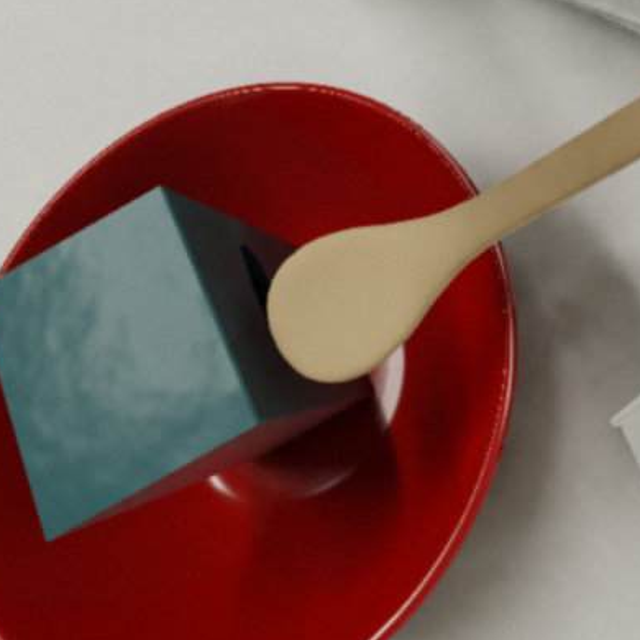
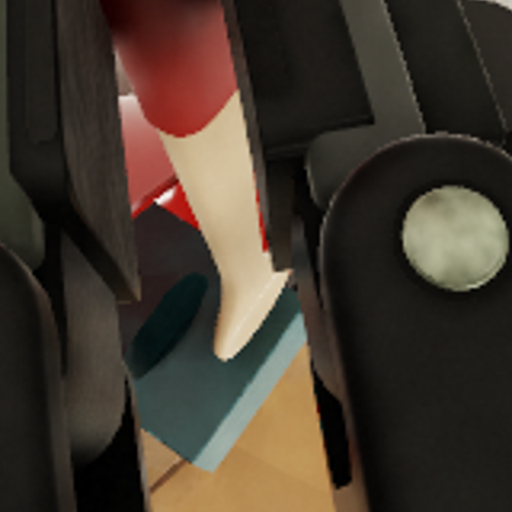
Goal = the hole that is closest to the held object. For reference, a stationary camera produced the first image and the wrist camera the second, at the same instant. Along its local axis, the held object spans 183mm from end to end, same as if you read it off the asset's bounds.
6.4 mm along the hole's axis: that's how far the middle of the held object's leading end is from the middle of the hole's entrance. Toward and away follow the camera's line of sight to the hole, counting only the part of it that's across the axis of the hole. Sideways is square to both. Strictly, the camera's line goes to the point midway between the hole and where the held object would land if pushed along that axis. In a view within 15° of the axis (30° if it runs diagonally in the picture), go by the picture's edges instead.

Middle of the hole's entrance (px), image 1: (270,304)
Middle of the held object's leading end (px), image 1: (277,341)
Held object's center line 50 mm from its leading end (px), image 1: (488,217)
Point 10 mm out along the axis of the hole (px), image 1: (305,284)
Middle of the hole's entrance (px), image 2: (166,325)
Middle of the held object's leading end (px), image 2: (256,319)
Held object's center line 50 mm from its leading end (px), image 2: (241,264)
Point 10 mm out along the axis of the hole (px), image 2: (159,316)
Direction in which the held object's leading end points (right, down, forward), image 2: [0.11, 0.37, 0.92]
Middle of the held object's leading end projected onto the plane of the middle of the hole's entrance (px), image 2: (258,325)
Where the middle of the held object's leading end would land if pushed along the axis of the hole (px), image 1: (251,356)

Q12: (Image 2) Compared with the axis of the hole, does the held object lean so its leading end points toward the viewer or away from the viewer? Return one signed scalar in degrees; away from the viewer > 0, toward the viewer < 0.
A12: 1

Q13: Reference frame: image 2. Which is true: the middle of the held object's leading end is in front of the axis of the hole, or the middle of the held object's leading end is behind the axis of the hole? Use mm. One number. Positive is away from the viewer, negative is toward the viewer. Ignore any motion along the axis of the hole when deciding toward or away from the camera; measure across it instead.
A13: -11.2

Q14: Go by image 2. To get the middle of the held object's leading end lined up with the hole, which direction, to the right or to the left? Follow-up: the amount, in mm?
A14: Left, 22.0 mm

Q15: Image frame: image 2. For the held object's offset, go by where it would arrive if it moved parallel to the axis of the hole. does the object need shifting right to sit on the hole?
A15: no
